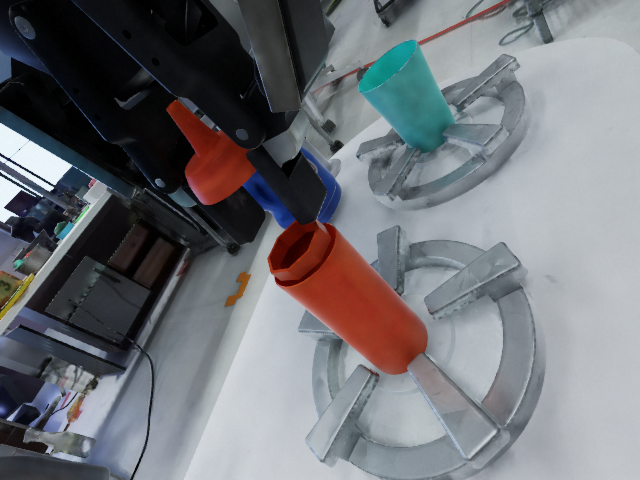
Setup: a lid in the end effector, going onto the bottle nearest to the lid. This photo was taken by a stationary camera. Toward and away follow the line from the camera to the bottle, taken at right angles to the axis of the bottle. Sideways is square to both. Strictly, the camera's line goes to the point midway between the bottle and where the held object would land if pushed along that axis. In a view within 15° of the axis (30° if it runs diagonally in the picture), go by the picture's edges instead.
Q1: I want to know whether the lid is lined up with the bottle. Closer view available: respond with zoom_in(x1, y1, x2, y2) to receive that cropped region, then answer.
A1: zoom_in(90, 40, 350, 300)
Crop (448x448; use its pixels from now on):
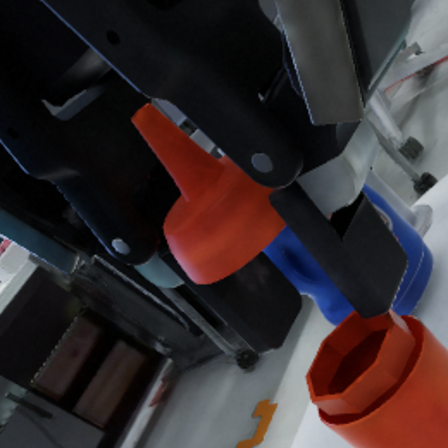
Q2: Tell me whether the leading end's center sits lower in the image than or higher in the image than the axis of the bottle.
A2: Higher
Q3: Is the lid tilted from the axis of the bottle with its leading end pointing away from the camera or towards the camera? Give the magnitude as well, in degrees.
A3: Away, 4°
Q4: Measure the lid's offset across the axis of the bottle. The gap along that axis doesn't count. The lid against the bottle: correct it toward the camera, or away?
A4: toward the camera
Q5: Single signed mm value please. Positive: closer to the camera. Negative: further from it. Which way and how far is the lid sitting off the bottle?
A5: -13.6
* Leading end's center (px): [249, 227]
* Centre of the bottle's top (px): [348, 351]
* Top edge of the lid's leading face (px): [301, 172]
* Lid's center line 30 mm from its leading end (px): [143, 124]
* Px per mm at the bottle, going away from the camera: 1.9
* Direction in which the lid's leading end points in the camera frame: [0.58, 0.58, 0.57]
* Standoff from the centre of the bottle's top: 33.3 mm
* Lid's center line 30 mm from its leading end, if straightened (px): [136, 131]
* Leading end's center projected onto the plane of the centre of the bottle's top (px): [348, 312]
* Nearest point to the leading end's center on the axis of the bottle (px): [239, 263]
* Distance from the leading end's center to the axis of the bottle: 15.5 mm
